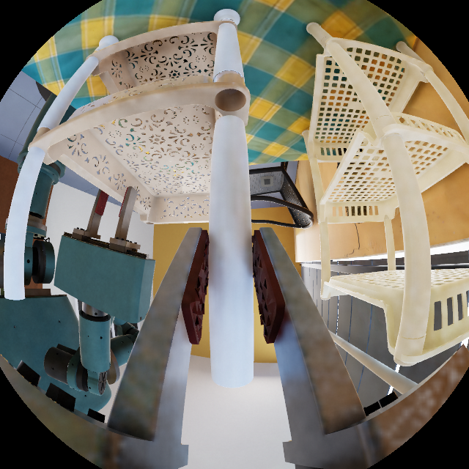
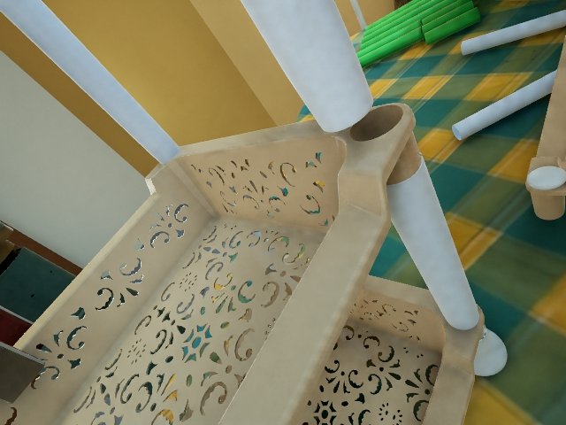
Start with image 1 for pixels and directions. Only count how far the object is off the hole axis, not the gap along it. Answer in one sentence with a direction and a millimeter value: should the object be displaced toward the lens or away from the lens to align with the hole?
It should be displaced 8.8 mm toward the lens.

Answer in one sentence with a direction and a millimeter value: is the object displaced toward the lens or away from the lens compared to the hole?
It is displaced 8.8 mm away from the lens.
